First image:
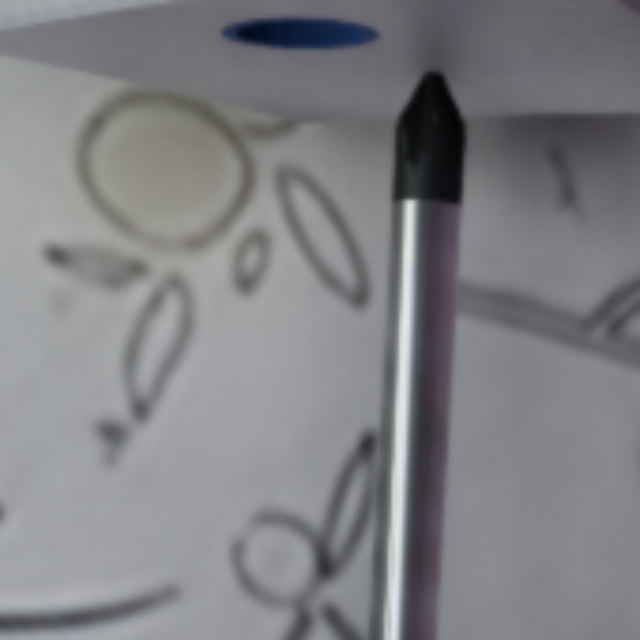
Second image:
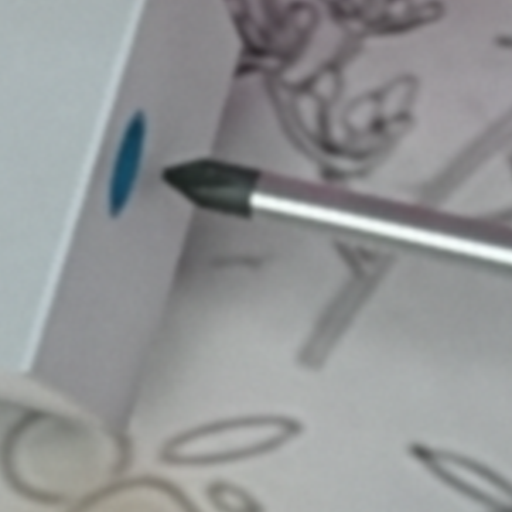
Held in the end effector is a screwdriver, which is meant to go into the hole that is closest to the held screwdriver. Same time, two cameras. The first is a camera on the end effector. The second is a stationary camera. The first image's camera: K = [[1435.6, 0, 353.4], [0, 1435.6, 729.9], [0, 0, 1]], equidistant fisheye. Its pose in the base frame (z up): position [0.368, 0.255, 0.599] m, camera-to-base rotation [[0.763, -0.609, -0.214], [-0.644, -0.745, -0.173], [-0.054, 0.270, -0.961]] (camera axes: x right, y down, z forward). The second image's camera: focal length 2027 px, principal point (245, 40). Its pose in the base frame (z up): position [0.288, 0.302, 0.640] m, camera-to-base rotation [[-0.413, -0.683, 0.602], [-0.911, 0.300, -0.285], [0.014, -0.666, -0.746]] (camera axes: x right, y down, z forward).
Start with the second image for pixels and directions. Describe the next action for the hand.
Swing the screwdriver's tail end 4 degrees farther from the camera, pivoting on its leading end. Shift the screwdriver 11.4 mm closer to the camera. Then slide it straight in.
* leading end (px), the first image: (433, 74)
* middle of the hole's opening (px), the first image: (299, 34)
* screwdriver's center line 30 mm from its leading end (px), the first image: (403, 596)
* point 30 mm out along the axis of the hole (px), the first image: (285, 613)
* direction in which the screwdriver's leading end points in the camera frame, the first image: [0.05, -0.98, -0.21]
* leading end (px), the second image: (163, 173)
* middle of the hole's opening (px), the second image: (127, 163)
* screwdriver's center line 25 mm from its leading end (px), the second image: (481, 248)
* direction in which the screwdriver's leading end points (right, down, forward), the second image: [-0.95, -0.20, 0.25]
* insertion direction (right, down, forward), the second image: [-0.95, -0.23, 0.19]
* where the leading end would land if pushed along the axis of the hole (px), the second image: (160, 172)
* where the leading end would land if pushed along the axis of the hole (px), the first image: (433, 69)
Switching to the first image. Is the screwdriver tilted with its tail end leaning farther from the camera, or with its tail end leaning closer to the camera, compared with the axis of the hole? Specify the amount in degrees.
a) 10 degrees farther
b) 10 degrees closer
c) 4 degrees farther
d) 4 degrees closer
d
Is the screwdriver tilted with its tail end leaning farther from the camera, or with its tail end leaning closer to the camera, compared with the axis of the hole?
closer
